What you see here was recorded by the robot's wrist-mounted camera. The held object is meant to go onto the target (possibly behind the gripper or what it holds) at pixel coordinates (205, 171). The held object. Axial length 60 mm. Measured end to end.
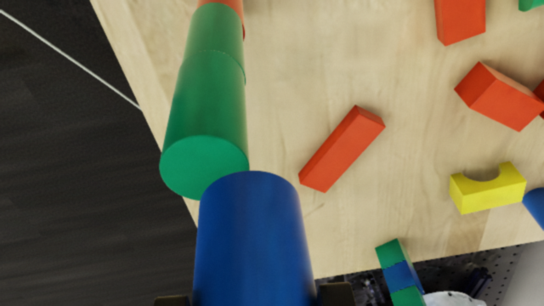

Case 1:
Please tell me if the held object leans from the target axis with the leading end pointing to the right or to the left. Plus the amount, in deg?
0 degrees
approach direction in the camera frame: [-0.08, -0.64, 0.76]
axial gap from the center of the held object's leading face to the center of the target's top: 18.0 mm
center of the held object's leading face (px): (250, 205)

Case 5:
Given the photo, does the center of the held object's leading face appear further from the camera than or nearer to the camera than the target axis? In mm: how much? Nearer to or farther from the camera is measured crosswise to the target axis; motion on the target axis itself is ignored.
2.8 mm nearer

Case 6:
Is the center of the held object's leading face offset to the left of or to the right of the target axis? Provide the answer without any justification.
right
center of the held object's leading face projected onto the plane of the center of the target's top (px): (247, 164)
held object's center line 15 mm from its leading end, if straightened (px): (252, 248)
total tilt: 1 degree
